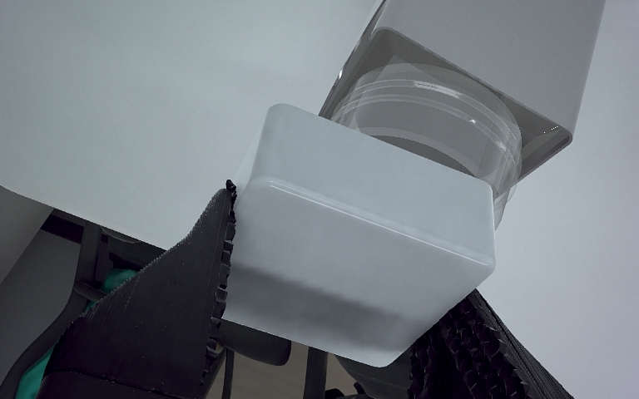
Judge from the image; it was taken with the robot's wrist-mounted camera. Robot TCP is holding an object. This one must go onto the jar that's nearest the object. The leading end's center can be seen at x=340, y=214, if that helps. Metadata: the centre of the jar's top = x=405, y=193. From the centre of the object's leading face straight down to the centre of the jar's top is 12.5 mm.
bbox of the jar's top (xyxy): [317, 127, 502, 248]
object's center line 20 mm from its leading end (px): x=331, y=275
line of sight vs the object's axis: 50 deg
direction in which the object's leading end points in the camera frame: [0.12, -0.75, 0.66]
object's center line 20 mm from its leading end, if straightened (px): x=312, y=277
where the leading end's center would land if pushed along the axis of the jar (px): x=356, y=178

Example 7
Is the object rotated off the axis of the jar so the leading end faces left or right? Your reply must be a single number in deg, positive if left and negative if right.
+13

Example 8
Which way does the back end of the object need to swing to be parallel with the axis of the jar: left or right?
left

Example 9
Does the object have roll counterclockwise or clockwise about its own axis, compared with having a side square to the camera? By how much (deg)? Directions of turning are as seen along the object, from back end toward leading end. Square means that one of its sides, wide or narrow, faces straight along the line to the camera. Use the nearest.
clockwise, 19 deg

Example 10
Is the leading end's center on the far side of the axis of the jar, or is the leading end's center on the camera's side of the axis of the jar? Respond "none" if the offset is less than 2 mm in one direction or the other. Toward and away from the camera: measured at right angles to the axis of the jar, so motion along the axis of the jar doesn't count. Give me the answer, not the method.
far side

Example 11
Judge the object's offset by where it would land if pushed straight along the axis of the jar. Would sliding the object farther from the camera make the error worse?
Yes

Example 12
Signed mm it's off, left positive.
14.1 mm

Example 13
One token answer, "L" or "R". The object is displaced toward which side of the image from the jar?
L

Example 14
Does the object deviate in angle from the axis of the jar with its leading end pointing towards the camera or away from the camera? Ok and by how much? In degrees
away, 11 deg

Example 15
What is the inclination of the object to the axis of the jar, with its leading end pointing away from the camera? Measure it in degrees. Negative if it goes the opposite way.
+11
